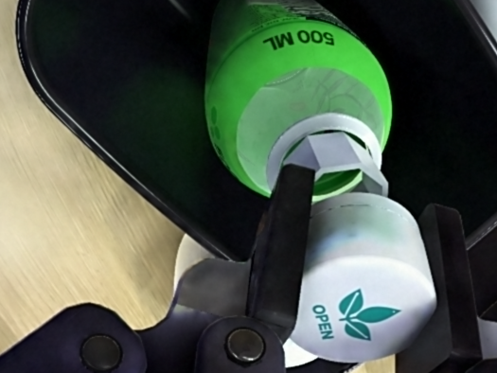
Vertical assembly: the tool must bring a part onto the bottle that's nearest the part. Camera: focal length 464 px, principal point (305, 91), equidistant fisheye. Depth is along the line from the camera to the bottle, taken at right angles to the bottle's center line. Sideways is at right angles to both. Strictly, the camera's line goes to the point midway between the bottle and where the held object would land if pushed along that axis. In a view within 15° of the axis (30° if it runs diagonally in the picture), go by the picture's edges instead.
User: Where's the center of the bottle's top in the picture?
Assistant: (341, 206)
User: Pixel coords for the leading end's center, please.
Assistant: (353, 248)
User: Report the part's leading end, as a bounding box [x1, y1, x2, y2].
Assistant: [285, 191, 420, 295]
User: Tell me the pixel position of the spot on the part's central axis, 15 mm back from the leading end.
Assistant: (356, 296)
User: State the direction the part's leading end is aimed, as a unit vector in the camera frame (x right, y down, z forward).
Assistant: [0.03, -0.34, 0.94]
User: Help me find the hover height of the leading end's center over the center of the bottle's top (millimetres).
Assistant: 12.3
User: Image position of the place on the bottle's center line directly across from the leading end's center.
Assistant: (355, 238)
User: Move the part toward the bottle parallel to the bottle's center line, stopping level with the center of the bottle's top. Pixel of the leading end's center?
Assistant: (339, 216)
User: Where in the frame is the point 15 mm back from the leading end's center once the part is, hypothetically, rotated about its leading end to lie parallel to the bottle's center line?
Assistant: (372, 294)
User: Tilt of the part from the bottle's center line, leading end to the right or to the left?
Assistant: right
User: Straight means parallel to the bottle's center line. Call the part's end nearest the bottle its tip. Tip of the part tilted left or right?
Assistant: Right
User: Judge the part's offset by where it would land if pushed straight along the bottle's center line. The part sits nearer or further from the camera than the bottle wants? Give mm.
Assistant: Further, 2.4 mm.
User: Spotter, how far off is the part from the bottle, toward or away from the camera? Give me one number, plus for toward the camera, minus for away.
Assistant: -2.4 mm
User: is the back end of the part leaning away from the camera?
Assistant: no
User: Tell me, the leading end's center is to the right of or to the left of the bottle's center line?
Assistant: left
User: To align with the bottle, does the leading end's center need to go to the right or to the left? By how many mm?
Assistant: 1.4 mm right
